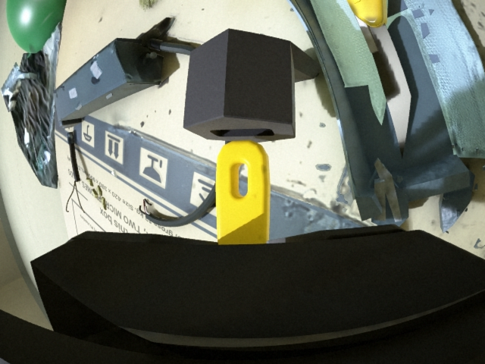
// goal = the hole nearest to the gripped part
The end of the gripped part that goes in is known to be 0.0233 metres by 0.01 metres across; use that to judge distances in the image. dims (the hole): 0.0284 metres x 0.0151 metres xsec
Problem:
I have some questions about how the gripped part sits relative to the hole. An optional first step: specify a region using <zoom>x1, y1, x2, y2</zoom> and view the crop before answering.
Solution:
<zoom>150, 100, 320, 270</zoom>
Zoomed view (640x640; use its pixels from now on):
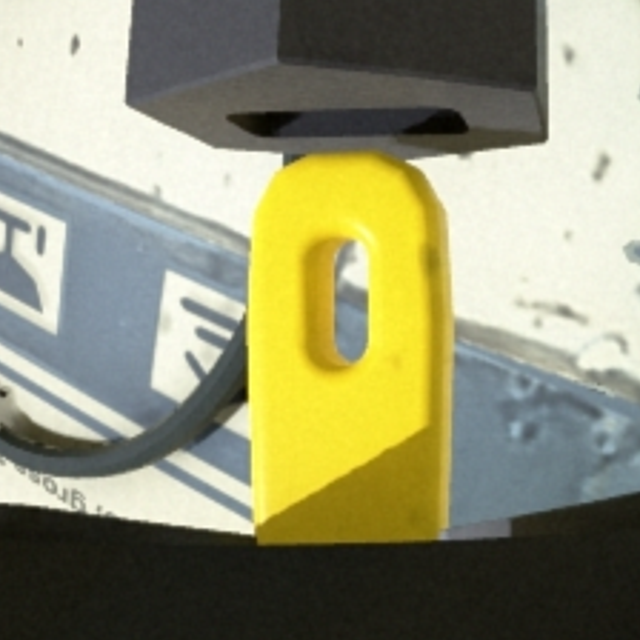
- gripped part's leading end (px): (350, 155)
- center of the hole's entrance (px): (348, 123)
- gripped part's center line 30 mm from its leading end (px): (350, 405)
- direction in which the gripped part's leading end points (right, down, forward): [0.00, -1.00, 0.01]
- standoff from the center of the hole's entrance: 3.9 mm
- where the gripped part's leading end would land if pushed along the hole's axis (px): (351, 124)

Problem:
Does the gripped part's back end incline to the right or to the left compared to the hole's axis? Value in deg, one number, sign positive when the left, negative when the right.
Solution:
-1.9

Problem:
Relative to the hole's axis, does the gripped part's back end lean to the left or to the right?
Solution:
right

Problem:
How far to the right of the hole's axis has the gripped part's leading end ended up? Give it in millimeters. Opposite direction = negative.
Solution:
+0.3

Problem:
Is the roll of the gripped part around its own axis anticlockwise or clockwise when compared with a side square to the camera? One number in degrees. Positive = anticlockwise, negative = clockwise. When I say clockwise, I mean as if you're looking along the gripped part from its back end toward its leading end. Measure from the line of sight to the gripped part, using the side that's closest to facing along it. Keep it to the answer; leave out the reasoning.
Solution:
+16.7
